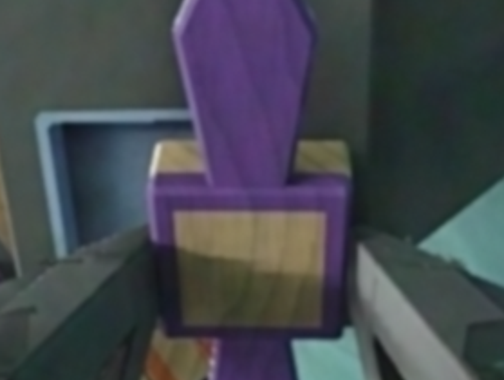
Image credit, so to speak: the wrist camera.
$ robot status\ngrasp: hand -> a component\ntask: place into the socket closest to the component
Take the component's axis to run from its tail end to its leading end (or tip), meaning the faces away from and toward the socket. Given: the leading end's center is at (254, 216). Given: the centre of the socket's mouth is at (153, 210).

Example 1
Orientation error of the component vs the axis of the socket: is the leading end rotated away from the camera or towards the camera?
towards

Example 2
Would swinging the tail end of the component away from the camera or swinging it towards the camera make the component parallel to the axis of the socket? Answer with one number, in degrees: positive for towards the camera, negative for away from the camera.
8.1

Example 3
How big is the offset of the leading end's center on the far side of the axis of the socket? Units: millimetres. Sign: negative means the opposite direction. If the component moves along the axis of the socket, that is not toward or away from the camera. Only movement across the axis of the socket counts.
-4.8

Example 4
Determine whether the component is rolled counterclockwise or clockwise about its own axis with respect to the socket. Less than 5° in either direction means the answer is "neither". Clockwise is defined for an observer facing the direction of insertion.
neither
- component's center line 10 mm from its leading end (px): (252, 250)
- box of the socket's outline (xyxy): [45, 118, 251, 292]
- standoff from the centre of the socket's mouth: 4.4 mm
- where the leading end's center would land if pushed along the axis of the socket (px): (255, 205)
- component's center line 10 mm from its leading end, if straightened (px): (251, 243)
